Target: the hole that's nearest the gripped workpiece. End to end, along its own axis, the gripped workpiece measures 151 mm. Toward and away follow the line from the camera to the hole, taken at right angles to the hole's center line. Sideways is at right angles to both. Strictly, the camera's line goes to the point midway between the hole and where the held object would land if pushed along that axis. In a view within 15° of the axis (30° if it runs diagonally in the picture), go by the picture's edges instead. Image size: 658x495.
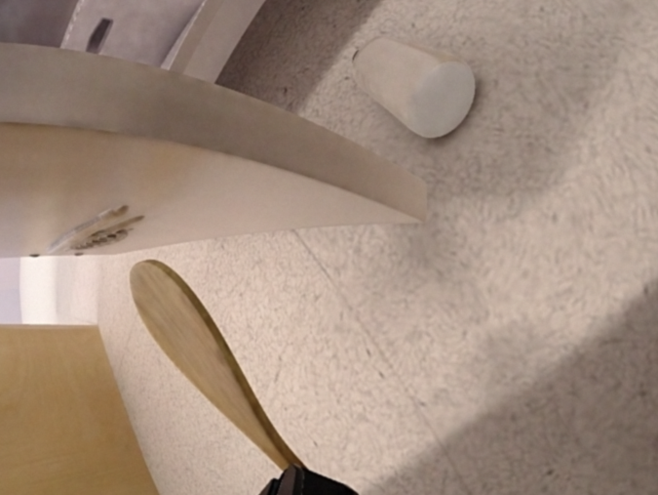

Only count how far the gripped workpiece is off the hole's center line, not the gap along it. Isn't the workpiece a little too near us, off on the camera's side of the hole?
No
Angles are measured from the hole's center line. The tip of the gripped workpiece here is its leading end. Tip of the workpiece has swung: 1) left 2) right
1
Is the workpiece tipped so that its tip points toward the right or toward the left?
Its tip points toward the left.
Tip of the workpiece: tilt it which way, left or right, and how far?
22° to the right
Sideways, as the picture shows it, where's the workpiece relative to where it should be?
Too far right
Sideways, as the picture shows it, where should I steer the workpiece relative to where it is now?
Further left
